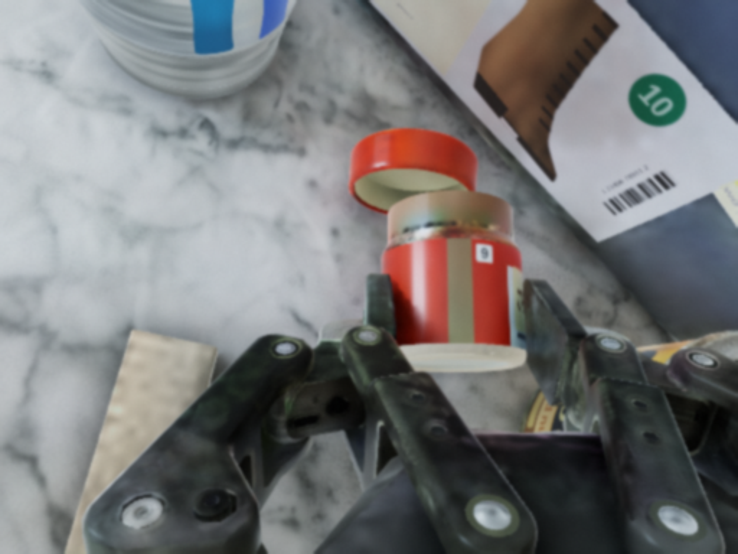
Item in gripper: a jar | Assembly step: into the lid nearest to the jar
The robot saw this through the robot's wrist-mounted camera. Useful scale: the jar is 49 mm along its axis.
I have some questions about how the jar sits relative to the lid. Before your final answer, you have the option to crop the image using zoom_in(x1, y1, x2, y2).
zoom_in(250, 80, 640, 470)
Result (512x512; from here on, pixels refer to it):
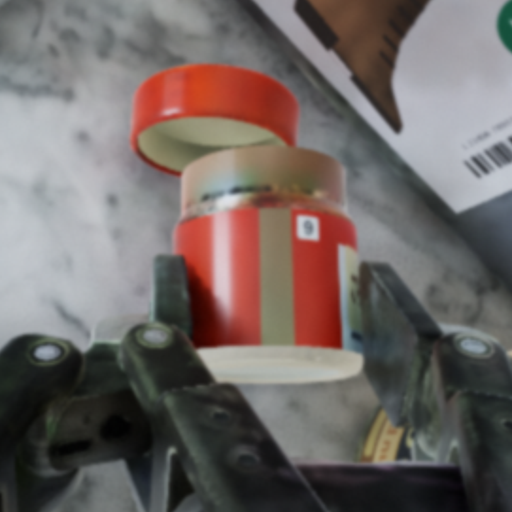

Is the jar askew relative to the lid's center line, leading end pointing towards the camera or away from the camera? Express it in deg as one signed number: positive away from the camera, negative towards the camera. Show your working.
If it were straight, the jar would be seen about 68° from end-on
It's seen about 69° from end-on
Its tail end leans 69 - 68 = 1° away from the camera, so its leading end points towards the camera
=> -1

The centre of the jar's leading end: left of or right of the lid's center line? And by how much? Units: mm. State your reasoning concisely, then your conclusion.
Leading end at (262, 177), lid at (211, 152)
Gap along the axis ≈ 8.3 mm
Pushed straight in, it lands at (263, 147)
Its miss has a component of 51.4 px right
Scale that way ≈ 3.9 px/mm
Offset = 51.4 / 3.9 = 13.2 mm
=> 13.2 mm right

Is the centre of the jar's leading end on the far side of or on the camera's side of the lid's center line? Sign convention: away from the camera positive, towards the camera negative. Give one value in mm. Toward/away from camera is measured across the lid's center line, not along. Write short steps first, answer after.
Leading end at (262, 177), lid at (211, 152)
Gap along the axis ≈ 8.3 mm
Pushed straight in, it lands at (263, 147)
Its miss has a component of 7.9 px towards the camera
Scale that way ≈ 1.6 px/mm
Offset = 7.9 / 1.6 = 4.9 mm
=> -4.9
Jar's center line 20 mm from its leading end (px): (263, 254)
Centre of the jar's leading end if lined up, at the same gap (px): (209, 181)
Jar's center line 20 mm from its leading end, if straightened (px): (257, 254)
